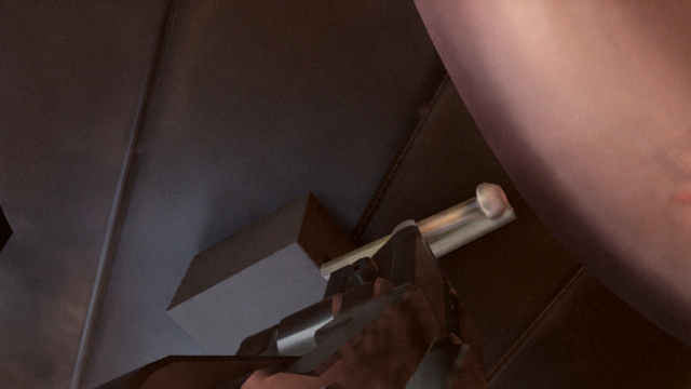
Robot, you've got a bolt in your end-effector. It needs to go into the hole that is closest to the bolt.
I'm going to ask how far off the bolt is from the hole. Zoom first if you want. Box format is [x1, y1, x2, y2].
[320, 210, 430, 320]
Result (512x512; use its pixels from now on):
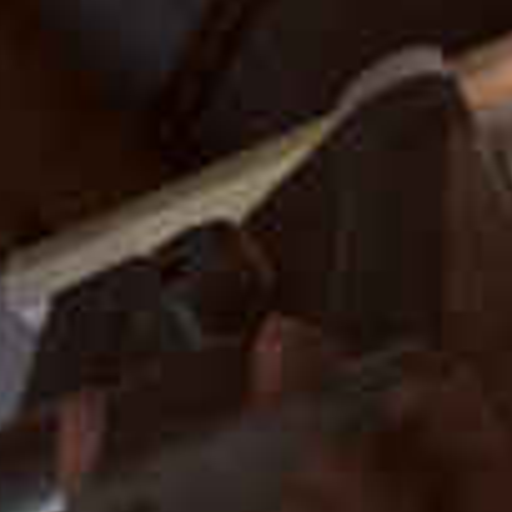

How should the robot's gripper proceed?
Swing the bolt's tail end 3° toward the top of the picture and 5° to the far side, pivoting on its leading end. Move the bolt 0.16 cm toward the top of the picture and 0.83 cm to the far side. Then push it straight in.
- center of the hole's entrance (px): x=45, y=254
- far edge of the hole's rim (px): x=64, y=245
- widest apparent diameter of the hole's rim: 99 px
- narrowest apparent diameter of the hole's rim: 41 px
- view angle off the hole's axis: 65°
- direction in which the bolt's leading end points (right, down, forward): [-0.81, 0.40, 0.42]
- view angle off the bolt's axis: 60°
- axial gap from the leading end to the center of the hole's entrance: 0.14 cm
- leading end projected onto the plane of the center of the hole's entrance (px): x=6, y=303
